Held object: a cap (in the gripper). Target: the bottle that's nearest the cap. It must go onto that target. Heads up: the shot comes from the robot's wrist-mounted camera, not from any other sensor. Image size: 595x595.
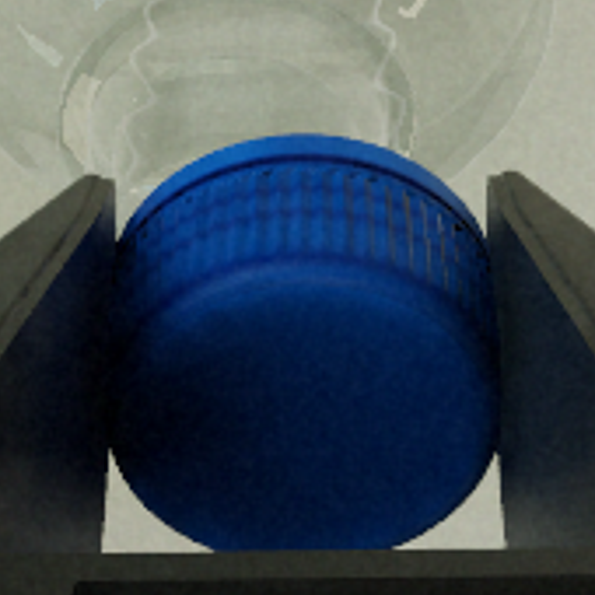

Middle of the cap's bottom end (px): (301,290)
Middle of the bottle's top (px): (235,256)
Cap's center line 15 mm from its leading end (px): (305,416)
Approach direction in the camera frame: [-0.02, -0.57, 0.82]
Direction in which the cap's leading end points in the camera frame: [-0.03, -0.51, 0.86]
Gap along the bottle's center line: 4.2 mm
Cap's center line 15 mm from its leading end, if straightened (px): (304,427)
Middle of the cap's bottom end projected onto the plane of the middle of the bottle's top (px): (300,256)

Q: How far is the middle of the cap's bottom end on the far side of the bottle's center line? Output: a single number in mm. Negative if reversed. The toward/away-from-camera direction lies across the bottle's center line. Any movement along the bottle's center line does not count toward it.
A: 0.1

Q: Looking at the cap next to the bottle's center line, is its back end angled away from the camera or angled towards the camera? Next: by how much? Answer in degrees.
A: Towards, 4 deg
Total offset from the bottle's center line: 5.5 mm
